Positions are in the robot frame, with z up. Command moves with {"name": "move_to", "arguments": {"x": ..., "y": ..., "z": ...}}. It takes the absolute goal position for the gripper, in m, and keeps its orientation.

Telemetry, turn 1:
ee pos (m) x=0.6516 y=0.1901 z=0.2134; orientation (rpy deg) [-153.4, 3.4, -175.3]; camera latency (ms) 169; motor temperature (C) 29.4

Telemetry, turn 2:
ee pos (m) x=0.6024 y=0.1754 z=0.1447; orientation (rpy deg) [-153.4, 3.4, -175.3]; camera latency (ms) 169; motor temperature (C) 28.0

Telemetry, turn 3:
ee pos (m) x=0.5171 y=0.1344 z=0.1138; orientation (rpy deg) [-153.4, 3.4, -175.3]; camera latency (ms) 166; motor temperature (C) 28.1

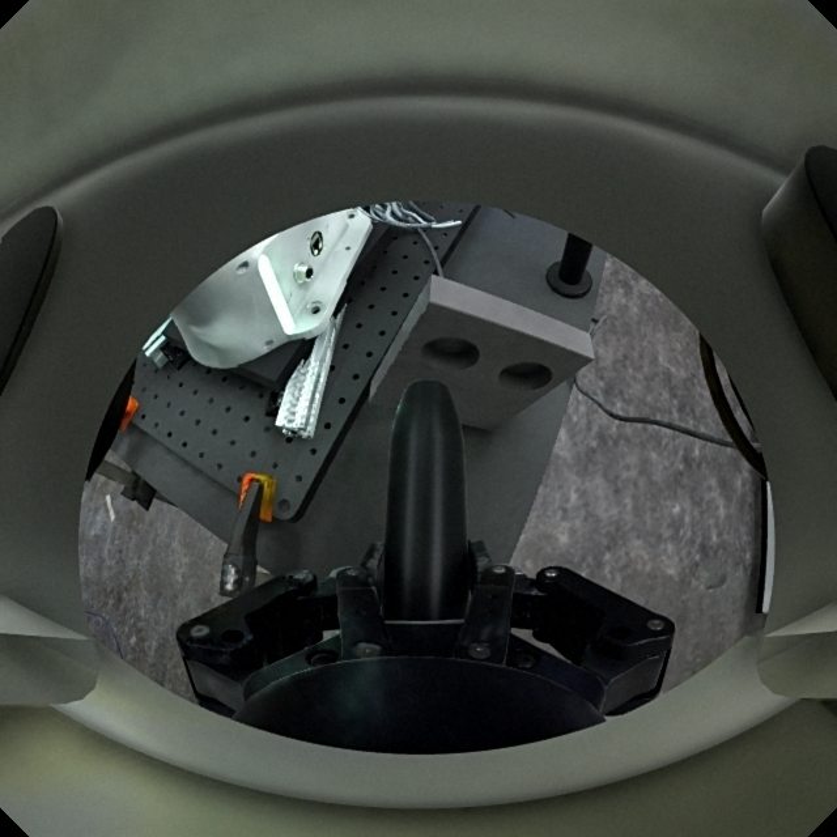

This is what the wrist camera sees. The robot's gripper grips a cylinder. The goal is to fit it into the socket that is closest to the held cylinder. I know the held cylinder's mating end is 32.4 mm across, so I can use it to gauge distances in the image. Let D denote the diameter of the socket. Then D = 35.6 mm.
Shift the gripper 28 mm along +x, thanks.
{"name": "move_to", "arguments": {"x": 0.5451, "y": 0.1344, "z": 0.1138}}
